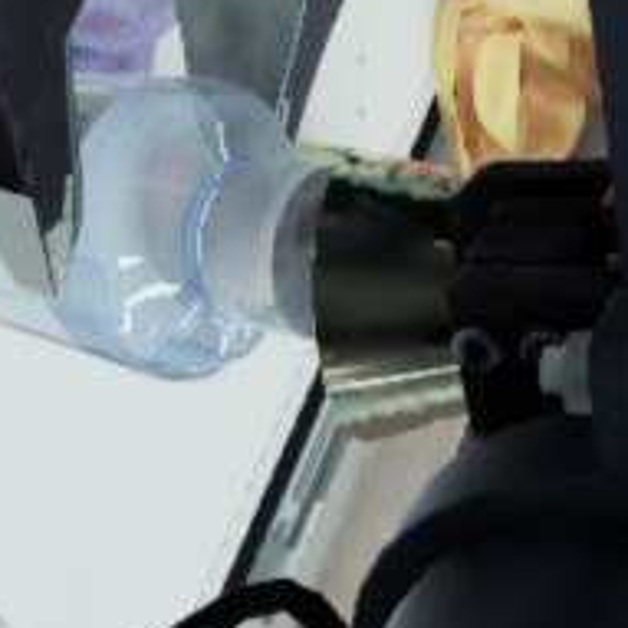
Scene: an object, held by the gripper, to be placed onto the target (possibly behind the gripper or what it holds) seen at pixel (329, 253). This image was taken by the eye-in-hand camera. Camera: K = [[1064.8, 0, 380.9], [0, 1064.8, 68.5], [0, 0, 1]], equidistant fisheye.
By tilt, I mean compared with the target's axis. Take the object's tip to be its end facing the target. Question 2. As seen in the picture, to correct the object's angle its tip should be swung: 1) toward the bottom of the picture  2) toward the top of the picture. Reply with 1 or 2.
2
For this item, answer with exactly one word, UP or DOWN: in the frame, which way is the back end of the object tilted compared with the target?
UP
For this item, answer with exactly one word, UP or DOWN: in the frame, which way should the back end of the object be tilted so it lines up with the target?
DOWN
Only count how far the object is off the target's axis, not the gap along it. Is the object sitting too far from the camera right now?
No
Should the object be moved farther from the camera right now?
Yes
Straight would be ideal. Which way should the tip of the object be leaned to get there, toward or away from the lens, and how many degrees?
Away from the lens, 12°
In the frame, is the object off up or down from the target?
down
